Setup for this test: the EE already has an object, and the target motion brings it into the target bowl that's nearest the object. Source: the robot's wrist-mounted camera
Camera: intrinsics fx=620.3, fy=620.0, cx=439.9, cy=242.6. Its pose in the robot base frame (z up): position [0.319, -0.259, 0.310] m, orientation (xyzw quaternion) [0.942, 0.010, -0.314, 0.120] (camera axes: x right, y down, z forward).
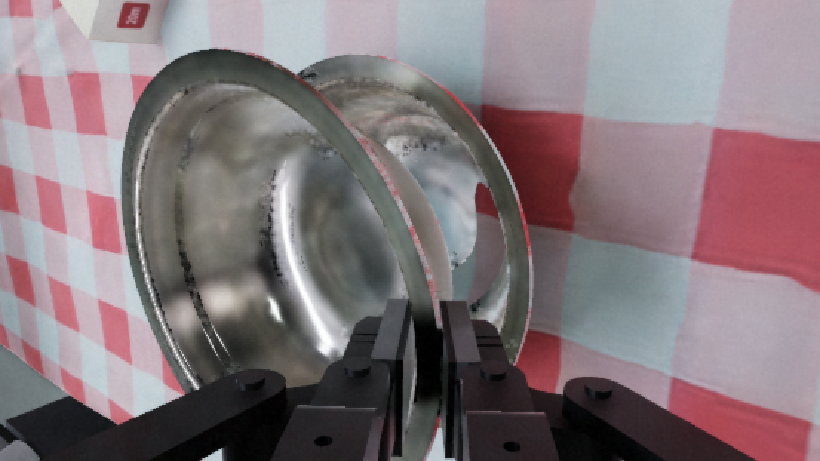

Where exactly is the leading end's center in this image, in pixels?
x=358, y=252

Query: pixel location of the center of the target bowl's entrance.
x=362, y=251

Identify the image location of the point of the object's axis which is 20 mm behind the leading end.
x=314, y=270

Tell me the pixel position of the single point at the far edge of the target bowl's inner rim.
x=266, y=283

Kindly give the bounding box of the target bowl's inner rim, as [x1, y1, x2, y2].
[253, 74, 510, 412]

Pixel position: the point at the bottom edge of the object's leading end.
x=396, y=351

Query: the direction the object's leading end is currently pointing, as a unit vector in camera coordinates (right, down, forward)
[0.59, -0.28, 0.75]

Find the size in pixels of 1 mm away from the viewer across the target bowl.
2.0

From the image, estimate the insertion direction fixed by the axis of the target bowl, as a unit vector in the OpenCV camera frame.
[0.59, -0.22, 0.77]

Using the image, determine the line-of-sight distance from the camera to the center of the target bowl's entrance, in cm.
21.9 cm

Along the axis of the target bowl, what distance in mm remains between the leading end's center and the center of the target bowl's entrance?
7.6 mm

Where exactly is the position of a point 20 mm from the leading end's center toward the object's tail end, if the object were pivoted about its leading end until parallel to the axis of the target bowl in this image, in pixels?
x=314, y=267

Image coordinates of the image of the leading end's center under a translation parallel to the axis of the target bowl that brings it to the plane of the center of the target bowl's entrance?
x=374, y=247

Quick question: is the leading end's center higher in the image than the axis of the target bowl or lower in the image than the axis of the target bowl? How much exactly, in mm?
higher, 0.1 mm

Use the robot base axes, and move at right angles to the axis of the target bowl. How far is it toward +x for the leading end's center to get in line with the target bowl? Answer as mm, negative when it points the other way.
-5.5

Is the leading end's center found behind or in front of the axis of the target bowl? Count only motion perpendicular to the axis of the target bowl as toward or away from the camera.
in front

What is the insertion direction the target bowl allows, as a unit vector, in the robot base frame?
[0.00, 0.00, -1.00]

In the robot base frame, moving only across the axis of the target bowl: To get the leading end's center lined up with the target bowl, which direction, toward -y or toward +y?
-y

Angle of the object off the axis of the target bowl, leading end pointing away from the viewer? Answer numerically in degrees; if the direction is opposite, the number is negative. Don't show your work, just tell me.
-2

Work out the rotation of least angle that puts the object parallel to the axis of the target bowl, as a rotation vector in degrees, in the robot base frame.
[-4, 0, 0]

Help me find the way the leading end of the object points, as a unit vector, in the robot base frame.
[0.01, 0.06, -1.00]

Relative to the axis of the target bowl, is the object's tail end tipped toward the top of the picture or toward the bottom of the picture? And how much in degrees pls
down, 3°

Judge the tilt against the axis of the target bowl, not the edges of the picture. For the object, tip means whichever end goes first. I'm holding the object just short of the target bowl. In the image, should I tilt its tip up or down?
Down
